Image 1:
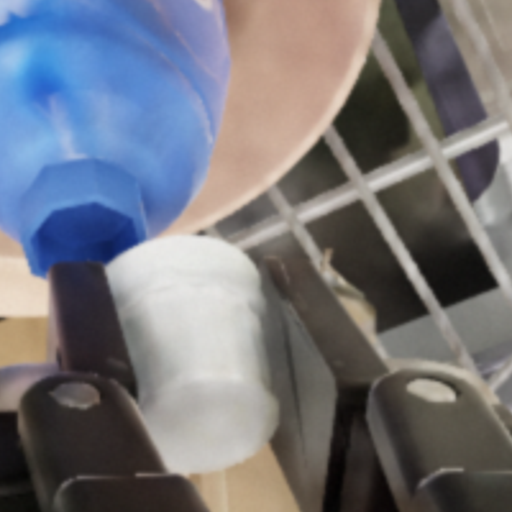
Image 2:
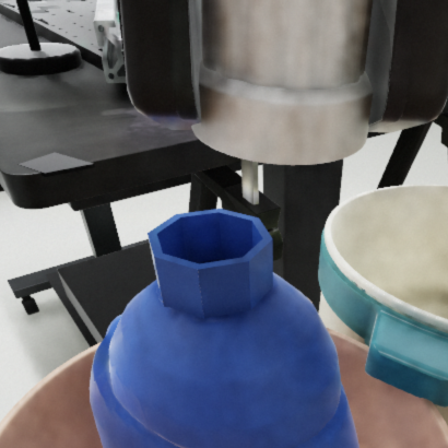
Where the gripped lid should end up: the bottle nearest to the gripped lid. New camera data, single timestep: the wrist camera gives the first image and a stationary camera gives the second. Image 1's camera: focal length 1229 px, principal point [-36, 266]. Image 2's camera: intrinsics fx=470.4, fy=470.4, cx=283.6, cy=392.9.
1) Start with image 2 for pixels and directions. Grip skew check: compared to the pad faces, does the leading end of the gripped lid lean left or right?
left
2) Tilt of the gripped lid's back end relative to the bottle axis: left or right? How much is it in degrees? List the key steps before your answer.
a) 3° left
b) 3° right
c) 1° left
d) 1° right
Leading end at [279, 131]
10 mm back along its center line: [284, 44]
If it were straight, that would be at [279, 43]
The difference has a component of 5.0 px right
At about 7.98 px/mm, that's 5.0 / 7.98 = 0.6 mm
Its back end leans asin(0.6 / 10) = 3° that way, so its leading end points left
So: b
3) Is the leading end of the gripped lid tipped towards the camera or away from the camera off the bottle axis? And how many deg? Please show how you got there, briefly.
If it were straight, the gripped lid would be seen about 73° from end-on
It's seen about 72° from end-on
Its back end leans 73 - 72 = 1° towards the camera, so its leading end points away from the camera
So: away, 1°
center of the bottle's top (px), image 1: [85, 244]
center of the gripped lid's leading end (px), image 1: [171, 297]
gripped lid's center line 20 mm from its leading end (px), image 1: [197, 409]
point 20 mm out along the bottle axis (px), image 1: [93, 342]
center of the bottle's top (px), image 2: [210, 235]
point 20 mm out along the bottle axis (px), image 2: [193, 86]
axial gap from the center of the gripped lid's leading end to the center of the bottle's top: 14.0 mm
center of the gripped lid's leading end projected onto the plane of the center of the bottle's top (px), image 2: [279, 225]
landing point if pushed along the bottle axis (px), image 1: [161, 231]
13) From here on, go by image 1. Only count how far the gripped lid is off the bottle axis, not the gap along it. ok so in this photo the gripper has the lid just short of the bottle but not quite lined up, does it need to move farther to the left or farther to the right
farther to the left
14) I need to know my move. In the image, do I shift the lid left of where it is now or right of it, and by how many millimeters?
Left of it, 11.3 mm
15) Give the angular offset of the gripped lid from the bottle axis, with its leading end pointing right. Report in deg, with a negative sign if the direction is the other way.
-3
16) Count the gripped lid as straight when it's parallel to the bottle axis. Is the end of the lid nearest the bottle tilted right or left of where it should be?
left
